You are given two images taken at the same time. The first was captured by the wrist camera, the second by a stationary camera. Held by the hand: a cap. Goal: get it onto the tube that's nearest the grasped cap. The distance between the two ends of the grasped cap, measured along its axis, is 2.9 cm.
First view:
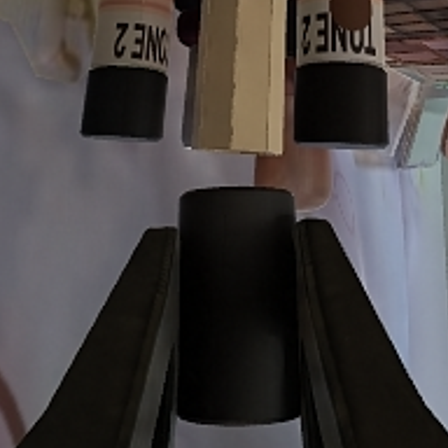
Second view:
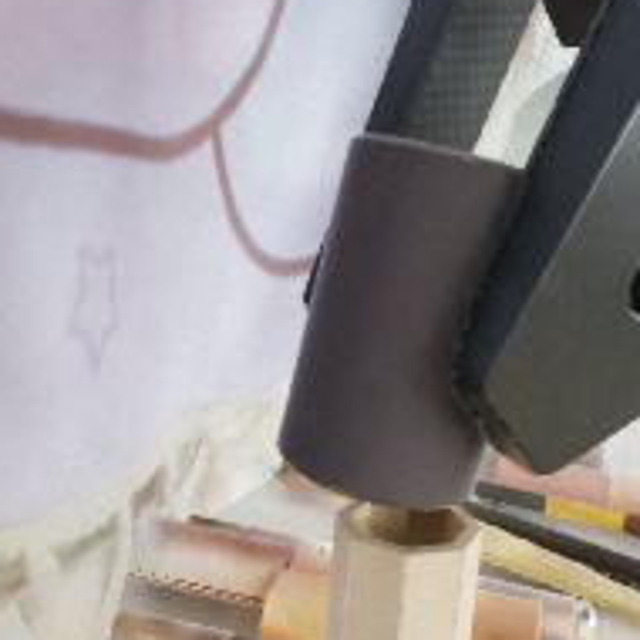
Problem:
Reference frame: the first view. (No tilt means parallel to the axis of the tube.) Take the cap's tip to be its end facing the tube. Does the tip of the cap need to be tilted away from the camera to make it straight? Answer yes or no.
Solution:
no
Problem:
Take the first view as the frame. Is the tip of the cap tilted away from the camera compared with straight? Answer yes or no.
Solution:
yes
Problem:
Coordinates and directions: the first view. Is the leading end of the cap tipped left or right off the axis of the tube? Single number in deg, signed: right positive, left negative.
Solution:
-4
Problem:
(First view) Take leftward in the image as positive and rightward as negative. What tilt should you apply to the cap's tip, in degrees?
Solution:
-4°
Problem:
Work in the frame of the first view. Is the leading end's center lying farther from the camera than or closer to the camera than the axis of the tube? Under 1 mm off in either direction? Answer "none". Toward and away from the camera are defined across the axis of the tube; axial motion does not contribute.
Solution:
Farther
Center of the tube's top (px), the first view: [236, 152]
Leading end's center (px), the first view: [236, 193]
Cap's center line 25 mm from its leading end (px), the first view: [239, 379]
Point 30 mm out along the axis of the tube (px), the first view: [226, 375]
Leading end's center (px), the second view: [375, 468]
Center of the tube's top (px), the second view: [409, 520]
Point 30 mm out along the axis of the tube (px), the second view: [443, 211]
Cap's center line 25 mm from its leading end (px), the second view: [442, 202]
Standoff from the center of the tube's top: 6.1 mm
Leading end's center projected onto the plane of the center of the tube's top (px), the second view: [368, 532]
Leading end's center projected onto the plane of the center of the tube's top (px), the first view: [238, 154]
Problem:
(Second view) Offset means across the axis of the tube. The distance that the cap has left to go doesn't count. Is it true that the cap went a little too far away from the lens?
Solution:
No
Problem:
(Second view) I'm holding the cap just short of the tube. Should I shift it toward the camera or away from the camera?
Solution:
I should shift it away from the camera.
